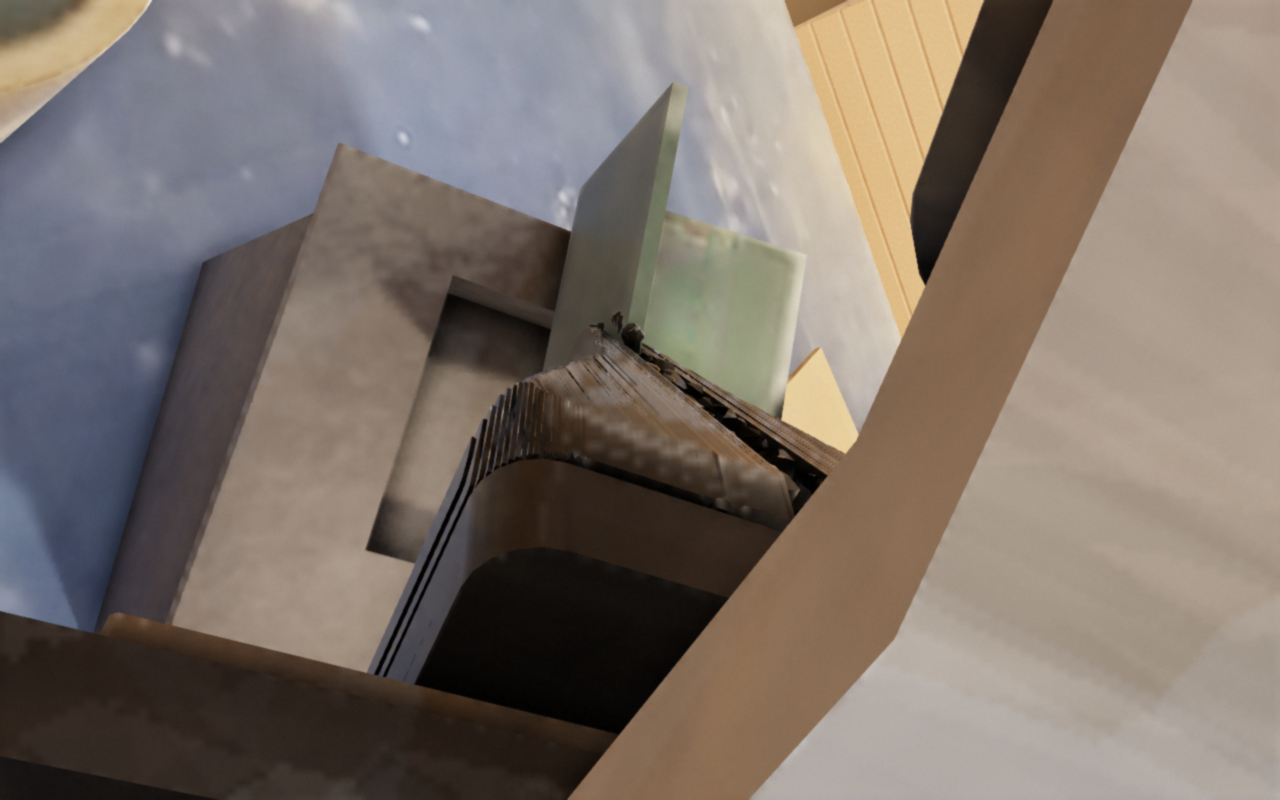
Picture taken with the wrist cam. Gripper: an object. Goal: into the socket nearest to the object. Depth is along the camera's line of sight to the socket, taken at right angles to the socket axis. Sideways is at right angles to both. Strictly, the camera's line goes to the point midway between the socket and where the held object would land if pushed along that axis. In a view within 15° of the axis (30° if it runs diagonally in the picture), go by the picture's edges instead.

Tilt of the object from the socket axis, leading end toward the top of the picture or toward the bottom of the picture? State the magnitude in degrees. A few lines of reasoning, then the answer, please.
Leading end at [672, 345]
30 mm back along its center line: [749, 308]
If it were straight, that would be at [748, 304]
The difference has a component of 3.6 px toward the bottom of the picture
At about 6.9 px/mm, that's 3.6 / 6.9 = 0.5 mm
Its rear end leans asin(0.5 / 30) = 1° that way, so its leading end points toward the top of the picture
Final answer: 1° up
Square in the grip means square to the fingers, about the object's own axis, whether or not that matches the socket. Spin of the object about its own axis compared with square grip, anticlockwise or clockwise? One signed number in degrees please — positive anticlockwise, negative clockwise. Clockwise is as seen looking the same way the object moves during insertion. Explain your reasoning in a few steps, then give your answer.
Across its leading end, its midline runs from [649, 473] to [694, 224]
Square in the fingers, that would run from [639, 470] to [704, 228]
So it's rolled about 5° anticlockwise
Final answer: +5
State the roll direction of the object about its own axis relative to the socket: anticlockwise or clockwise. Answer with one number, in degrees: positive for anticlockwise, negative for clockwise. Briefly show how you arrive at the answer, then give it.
Across its leading end, its midline runs from [649, 473] to [694, 224]
Matched to the socket, that would run from [640, 470] to [703, 227]
So it's rolled about 5° anticlockwise
Final answer: +5
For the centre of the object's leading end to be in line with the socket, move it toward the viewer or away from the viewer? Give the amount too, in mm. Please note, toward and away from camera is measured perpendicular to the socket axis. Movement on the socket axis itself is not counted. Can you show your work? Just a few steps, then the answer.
Leading end at [672, 345], socket at [541, 449]
Gap along the axis ≈ 1.4 mm
Pushed straight in, it lands at [669, 347]
Its miss has a component of 160.4 px away from the viewer
Scale that way ≈ 5.57 px/mm
Offset = 160.4 / 5.57 = 28.8 mm
Final answer: 28.8 mm toward
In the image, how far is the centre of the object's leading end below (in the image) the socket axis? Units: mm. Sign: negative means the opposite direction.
-5.7
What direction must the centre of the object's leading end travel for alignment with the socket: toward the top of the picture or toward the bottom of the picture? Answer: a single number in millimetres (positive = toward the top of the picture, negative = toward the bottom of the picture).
-5.7
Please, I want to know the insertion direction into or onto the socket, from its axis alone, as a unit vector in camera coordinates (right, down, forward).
[-0.34, 0.15, 0.93]
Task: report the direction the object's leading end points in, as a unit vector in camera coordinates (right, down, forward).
[-0.34, 0.13, 0.93]
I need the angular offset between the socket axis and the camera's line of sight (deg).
15
